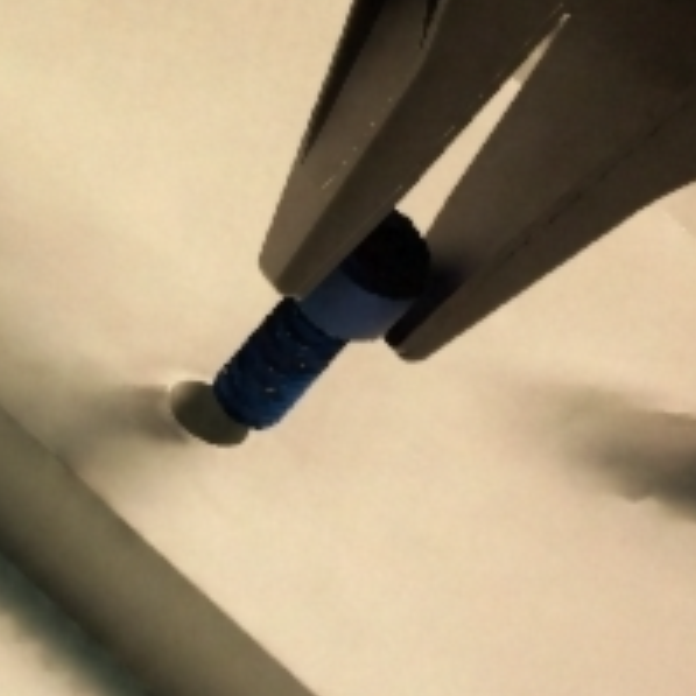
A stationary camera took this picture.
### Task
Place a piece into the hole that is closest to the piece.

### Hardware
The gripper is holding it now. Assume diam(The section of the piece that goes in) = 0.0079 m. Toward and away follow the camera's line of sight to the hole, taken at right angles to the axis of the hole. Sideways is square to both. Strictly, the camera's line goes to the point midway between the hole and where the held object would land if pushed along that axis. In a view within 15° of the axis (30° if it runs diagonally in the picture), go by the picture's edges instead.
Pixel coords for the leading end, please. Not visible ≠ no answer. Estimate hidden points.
(246, 400)
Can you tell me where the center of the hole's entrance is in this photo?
(208, 412)
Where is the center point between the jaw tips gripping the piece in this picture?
(342, 319)
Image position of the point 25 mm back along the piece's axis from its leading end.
(365, 263)
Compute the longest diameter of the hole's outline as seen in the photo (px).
89 px
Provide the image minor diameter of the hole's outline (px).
52 px
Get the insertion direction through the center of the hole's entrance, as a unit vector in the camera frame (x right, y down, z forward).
[-0.43, 0.66, 0.61]
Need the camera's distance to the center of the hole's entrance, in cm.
71.9 cm
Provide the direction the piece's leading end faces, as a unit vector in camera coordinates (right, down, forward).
[-0.44, 0.53, 0.73]
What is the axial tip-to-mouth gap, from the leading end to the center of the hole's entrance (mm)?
3 mm
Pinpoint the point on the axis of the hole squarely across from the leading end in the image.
(223, 390)
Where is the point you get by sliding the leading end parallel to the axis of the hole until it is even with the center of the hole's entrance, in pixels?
(231, 422)
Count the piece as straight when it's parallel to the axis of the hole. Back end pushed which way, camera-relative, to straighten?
Away from the camera.
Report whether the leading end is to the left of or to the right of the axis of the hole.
Right
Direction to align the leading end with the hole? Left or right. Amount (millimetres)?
Left, 2 mm
